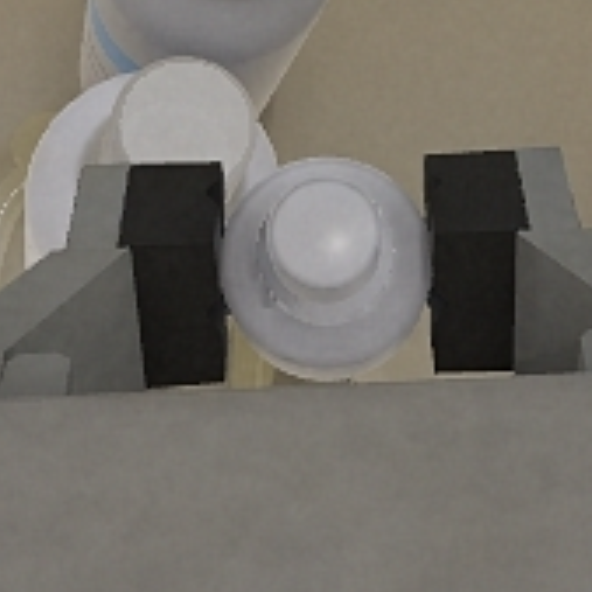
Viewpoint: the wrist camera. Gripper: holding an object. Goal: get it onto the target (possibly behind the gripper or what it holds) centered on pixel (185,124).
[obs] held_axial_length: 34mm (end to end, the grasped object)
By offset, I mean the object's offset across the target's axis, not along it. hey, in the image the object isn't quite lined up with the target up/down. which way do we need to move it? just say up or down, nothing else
up
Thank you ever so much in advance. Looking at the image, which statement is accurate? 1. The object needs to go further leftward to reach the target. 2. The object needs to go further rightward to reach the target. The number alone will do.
1
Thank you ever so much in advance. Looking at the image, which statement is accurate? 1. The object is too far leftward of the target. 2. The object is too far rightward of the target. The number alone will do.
2
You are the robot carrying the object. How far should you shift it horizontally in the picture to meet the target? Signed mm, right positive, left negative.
-15.1 mm
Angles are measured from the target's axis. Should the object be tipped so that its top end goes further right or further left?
right
